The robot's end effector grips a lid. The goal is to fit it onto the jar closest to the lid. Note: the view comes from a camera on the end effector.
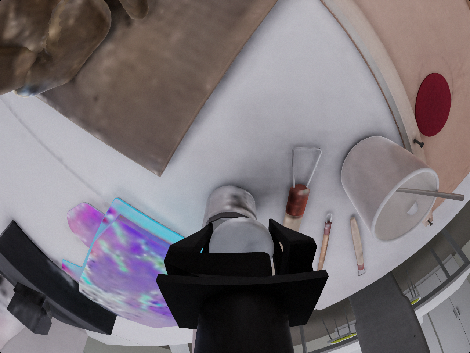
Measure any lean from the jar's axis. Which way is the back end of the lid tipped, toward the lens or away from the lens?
Toward the lens
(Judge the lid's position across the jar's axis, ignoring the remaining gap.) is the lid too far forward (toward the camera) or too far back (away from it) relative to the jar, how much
too far forward, 3.0 mm
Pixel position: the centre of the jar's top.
(229, 235)
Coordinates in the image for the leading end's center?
(241, 246)
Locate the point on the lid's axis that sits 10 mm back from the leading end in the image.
(241, 251)
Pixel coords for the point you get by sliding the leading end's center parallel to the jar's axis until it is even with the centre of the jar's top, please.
(240, 233)
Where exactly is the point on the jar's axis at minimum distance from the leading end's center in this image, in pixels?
(229, 248)
